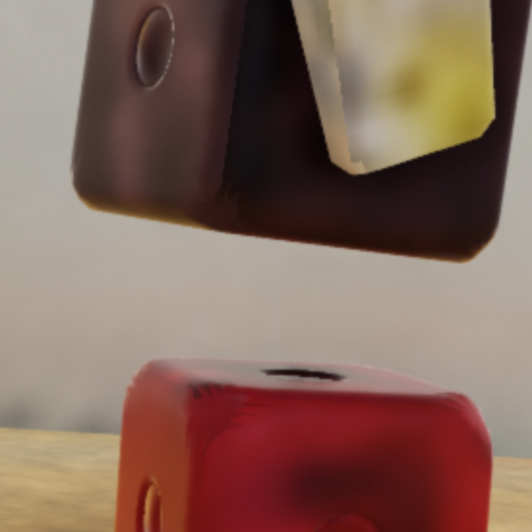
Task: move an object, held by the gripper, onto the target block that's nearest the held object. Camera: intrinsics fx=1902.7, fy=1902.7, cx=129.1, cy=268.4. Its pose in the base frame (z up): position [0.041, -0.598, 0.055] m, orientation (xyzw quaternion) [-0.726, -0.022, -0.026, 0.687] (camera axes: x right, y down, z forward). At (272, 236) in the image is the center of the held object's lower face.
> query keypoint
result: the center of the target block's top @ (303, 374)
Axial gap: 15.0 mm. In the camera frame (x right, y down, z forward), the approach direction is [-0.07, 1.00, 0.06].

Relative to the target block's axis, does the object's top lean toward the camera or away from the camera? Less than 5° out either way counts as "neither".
neither
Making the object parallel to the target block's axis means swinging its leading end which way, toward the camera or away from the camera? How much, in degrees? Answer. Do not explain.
1° away
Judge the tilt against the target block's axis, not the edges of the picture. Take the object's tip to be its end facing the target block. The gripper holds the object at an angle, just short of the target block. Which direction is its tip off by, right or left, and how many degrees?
Left, 4 degrees
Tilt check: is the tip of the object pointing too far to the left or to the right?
left
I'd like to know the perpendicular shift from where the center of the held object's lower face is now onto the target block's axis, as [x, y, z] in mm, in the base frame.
[4.8, 2.4, 0.0]
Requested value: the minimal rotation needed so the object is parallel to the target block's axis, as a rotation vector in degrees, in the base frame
[1, -4, 0]
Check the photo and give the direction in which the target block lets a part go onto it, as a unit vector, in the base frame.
[0.00, 0.00, -1.00]
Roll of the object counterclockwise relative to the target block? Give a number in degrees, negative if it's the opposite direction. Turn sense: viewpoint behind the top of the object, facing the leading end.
12
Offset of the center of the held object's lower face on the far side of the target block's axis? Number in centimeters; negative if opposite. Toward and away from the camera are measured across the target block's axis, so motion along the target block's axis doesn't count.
-0.28
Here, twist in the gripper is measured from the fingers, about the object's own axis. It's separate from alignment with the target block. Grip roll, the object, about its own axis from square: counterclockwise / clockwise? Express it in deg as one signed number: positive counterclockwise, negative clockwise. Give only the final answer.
3
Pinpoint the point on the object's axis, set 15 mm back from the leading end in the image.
(291, 98)
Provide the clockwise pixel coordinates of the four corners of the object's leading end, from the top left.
(61, 205), (319, 239), (498, 269), (212, 232)
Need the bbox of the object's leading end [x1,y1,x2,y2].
[61, 205, 498, 269]
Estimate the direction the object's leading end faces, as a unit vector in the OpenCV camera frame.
[-0.14, 0.99, 0.04]
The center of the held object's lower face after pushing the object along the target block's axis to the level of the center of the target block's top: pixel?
(261, 374)
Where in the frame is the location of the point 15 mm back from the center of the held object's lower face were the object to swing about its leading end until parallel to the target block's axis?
(282, 97)
